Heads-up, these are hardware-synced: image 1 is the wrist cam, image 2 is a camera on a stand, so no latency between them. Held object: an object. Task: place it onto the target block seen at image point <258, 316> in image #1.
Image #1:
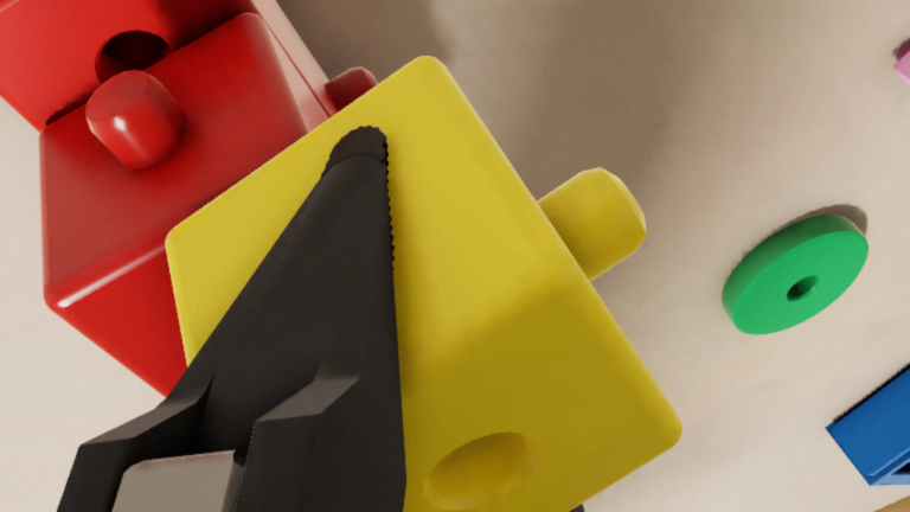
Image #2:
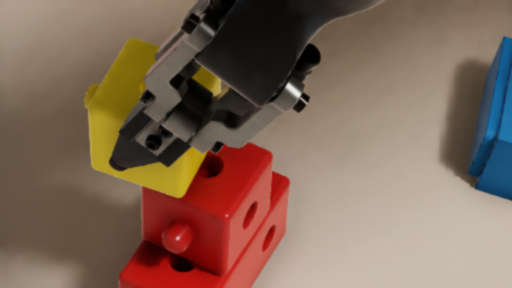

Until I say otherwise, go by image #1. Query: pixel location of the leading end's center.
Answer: (374, 229)
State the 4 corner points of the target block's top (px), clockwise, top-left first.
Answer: (44, 314), (306, 156), (429, 318), (220, 441)
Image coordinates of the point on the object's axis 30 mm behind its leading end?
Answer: (463, 429)
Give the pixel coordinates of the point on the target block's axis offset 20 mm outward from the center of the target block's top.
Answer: (295, 445)
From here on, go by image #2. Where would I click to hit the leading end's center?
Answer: (156, 149)
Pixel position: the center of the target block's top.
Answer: (207, 163)
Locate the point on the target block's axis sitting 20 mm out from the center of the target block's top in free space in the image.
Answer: (208, 127)
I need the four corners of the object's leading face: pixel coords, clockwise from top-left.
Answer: (131, 99), (221, 129), (181, 201), (89, 170)
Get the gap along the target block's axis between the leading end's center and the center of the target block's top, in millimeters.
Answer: 1.7 mm
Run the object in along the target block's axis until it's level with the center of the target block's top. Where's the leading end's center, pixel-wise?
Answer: (156, 152)
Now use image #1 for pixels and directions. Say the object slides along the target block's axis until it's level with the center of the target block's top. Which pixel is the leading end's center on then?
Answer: (370, 221)
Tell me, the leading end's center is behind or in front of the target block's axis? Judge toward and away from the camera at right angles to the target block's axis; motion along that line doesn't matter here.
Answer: In front
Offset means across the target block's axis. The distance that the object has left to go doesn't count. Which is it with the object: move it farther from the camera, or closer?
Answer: Move it farther from the camera, 8.9 mm.
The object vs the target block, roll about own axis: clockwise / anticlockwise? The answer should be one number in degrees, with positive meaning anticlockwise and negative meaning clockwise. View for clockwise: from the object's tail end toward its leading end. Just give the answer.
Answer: 5
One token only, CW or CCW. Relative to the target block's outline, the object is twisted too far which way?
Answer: CCW
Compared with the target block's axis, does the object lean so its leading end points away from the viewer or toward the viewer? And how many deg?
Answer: Away, 1 deg
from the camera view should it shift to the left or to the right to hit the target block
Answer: to the left
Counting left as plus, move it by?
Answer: 16.5 mm
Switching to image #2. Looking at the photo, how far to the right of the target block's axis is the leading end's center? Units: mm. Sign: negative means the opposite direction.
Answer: -18.0
